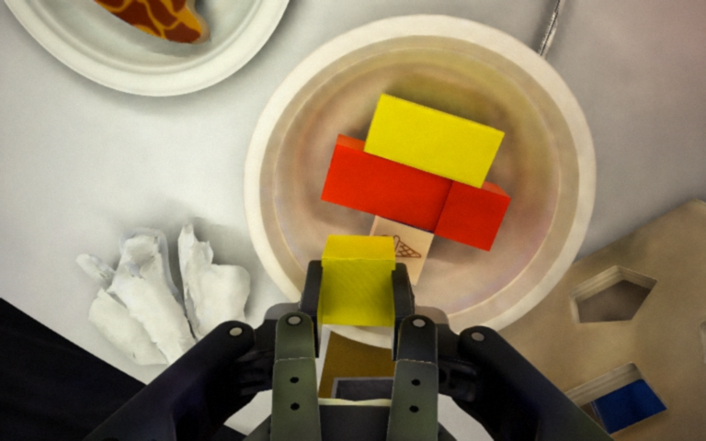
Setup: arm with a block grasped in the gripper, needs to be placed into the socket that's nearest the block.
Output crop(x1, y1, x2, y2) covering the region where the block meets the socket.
crop(200, 101, 540, 441)
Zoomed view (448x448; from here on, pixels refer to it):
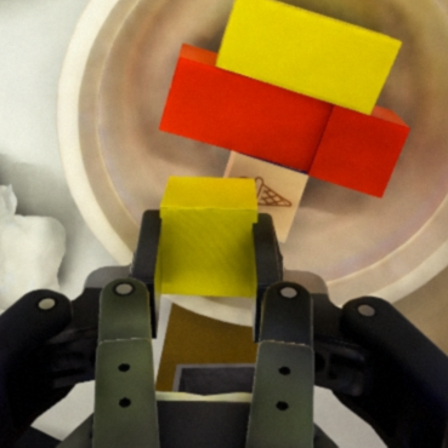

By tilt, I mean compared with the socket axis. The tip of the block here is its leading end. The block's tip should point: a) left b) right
b

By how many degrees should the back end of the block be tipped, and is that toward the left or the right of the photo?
5°, toward the left.

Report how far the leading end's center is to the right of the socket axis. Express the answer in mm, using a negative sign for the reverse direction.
-0.3

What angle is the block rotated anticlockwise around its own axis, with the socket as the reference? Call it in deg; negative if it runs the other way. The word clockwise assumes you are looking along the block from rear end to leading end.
2

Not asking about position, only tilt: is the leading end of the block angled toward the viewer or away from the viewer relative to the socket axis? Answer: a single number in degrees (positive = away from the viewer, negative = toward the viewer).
-3

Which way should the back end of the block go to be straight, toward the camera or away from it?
Toward the camera, by 3°.

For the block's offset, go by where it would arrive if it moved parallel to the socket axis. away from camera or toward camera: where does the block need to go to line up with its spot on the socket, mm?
away from camera, 4.1 mm

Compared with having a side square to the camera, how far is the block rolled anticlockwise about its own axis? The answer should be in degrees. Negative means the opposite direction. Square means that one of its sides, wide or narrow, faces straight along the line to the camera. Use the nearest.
-2

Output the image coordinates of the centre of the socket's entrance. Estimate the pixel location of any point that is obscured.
(219, 395)

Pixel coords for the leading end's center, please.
(208, 274)

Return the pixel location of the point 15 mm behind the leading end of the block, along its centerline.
(209, 233)

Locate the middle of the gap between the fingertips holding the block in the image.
(208, 238)

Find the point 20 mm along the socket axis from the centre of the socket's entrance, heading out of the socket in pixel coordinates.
(215, 352)

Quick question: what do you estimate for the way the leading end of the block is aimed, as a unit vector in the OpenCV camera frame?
[-0.02, 0.96, 0.29]

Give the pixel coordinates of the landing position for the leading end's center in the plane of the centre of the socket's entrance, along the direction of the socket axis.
(219, 403)

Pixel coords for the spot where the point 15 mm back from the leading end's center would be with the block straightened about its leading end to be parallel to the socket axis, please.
(205, 235)
